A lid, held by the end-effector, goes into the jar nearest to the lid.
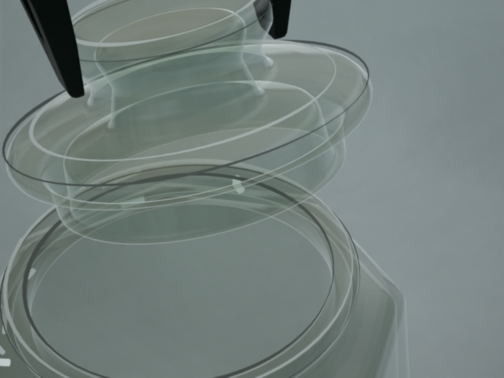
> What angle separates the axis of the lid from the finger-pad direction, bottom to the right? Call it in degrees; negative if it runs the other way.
0
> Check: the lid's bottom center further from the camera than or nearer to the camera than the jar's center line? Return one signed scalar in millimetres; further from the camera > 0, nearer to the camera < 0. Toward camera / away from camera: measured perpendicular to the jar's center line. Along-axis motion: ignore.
9.0
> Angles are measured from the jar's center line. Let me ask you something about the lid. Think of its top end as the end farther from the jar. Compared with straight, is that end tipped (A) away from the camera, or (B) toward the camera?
A
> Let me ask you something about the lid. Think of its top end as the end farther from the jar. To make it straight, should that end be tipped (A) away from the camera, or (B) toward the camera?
B
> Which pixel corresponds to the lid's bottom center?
(203, 183)
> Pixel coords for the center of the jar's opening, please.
(180, 273)
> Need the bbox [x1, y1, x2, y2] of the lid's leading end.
[59, 126, 345, 246]
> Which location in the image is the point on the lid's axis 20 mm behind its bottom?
(186, 112)
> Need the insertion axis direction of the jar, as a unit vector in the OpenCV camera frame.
[0.07, 0.77, 0.64]
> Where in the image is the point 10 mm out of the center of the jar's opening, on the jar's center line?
(176, 245)
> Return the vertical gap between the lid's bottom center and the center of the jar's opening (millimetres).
22.3
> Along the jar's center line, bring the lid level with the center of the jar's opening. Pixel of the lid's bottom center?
(210, 246)
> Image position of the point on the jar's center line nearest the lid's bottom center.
(172, 209)
